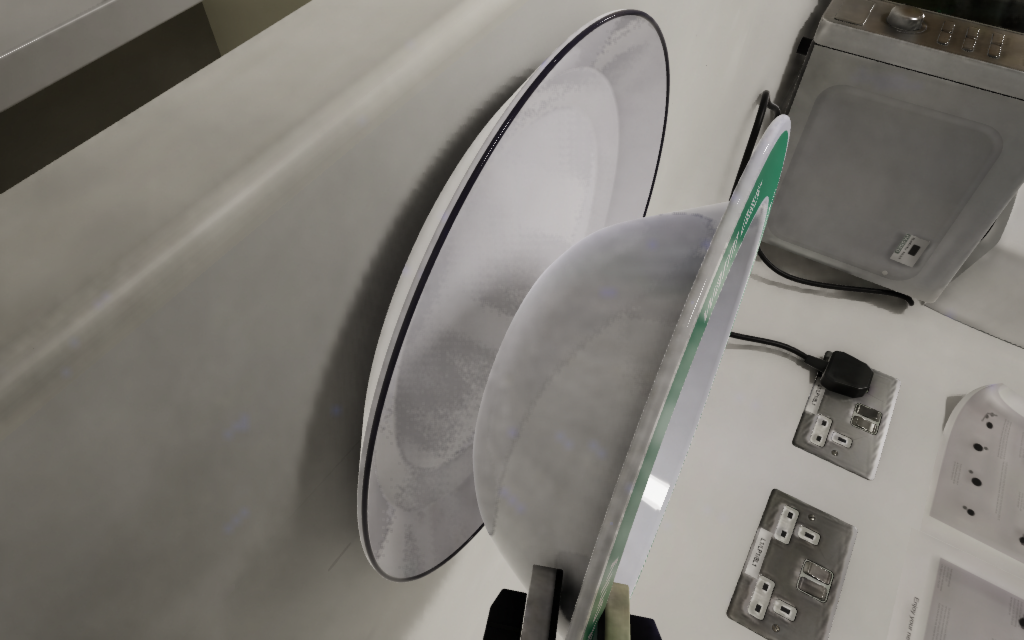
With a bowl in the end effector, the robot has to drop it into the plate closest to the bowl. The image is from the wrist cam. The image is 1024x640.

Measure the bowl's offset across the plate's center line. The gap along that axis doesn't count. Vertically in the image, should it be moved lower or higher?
Higher

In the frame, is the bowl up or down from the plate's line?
It's down from the line in the frame.

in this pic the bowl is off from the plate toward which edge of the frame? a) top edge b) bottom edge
b

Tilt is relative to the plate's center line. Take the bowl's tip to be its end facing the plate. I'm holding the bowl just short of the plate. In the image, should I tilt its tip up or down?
Up

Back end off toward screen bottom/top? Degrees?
Toward screen top, 4°

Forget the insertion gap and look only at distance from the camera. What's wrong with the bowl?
Too close to the camera.

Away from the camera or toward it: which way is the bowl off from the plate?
toward
